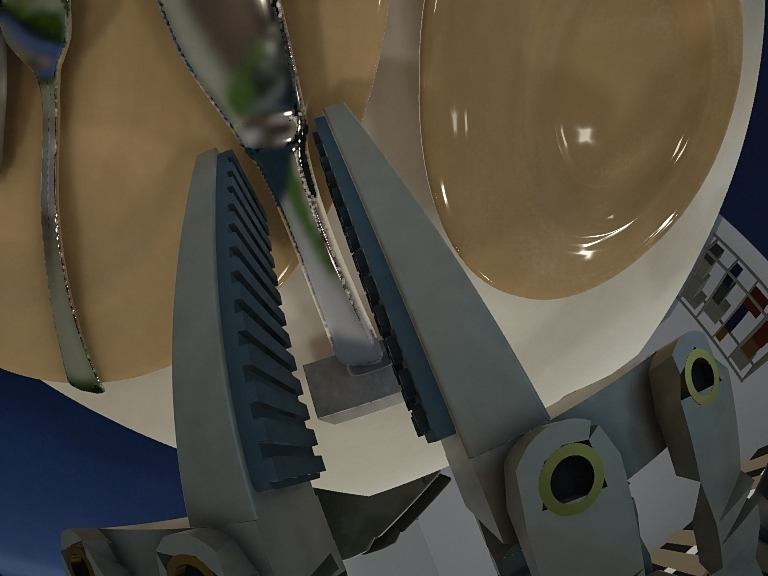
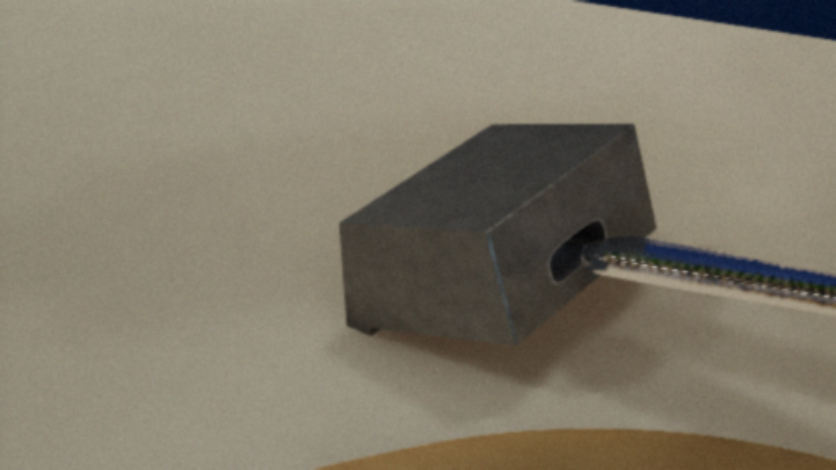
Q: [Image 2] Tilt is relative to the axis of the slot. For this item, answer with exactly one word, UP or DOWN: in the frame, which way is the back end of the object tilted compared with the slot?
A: DOWN
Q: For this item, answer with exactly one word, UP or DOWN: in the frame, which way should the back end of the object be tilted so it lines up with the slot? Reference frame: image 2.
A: UP
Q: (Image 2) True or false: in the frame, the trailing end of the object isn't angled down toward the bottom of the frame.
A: False
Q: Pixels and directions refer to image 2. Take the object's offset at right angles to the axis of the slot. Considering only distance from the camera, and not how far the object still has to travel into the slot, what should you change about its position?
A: Move it closer to the camera
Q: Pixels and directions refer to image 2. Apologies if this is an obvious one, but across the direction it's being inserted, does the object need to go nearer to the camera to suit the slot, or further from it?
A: nearer
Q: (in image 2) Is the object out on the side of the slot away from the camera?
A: Yes
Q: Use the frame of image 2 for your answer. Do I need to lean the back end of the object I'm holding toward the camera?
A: Yes.
